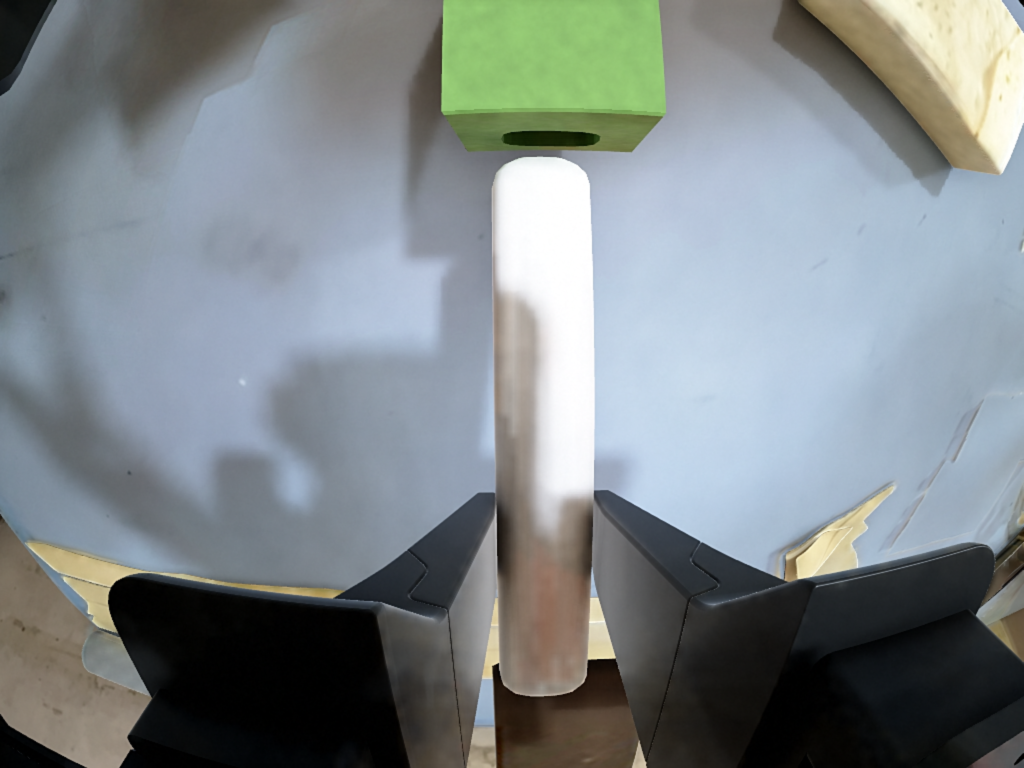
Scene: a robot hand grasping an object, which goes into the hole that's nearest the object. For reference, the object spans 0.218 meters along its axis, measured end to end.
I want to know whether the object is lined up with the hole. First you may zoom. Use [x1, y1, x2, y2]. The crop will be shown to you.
[370, 40, 790, 460]
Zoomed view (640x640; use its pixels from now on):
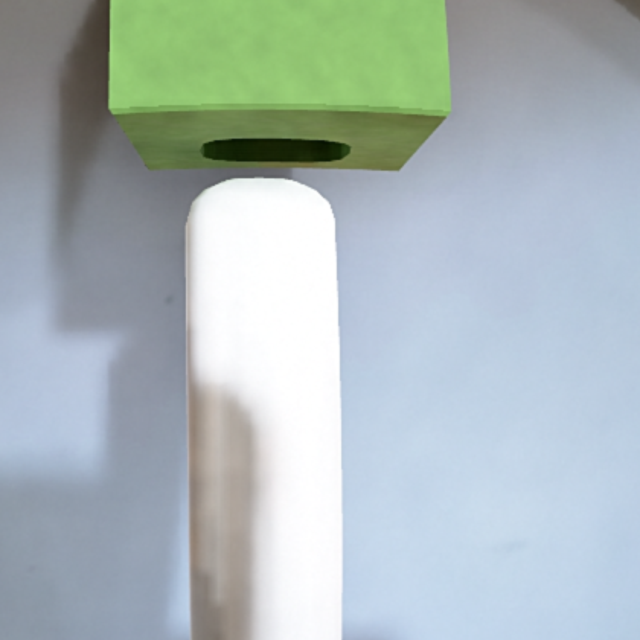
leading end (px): [258, 182]
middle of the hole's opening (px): [275, 150]
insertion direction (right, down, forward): [-0.01, -0.97, -0.23]
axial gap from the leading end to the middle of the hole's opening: 4.6 mm
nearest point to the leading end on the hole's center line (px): [275, 182]
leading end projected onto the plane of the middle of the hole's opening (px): [258, 150]
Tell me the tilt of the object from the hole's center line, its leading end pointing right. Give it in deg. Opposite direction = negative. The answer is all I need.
-1
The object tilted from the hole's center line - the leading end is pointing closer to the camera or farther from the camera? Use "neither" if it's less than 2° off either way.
farther
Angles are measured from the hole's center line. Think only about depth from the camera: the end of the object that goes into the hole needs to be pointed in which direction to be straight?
Toward the camera
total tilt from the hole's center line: 11°
